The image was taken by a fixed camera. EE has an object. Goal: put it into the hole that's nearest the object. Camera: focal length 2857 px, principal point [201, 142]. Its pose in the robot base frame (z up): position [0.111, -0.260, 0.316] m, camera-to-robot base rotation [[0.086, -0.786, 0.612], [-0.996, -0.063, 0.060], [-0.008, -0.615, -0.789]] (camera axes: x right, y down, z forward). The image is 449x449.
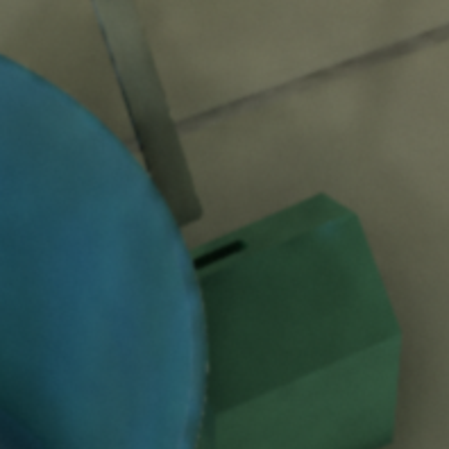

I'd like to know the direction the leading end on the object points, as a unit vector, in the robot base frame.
[-0.47, -0.31, -0.83]

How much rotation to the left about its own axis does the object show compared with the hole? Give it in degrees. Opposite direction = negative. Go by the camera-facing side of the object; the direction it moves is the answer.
-7

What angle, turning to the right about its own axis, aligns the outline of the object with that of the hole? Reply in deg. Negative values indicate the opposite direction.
-7

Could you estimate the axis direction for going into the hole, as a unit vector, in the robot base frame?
[-0.55, -0.39, -0.74]

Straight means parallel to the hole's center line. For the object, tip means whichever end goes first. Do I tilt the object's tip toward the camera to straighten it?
Yes.

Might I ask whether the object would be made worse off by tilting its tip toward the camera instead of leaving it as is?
No

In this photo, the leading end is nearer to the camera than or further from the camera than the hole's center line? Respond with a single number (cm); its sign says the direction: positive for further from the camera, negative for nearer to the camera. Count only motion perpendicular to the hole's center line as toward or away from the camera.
-0.08

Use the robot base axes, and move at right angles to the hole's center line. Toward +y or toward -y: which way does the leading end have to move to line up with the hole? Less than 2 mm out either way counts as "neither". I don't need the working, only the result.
neither

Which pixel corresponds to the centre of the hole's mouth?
[212, 256]

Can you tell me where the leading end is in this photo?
[185, 223]

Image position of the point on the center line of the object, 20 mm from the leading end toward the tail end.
[139, 74]

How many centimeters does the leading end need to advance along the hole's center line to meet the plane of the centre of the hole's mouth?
0.54 cm

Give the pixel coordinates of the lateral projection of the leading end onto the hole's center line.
[197, 216]

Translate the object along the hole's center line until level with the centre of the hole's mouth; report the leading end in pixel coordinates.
[201, 263]
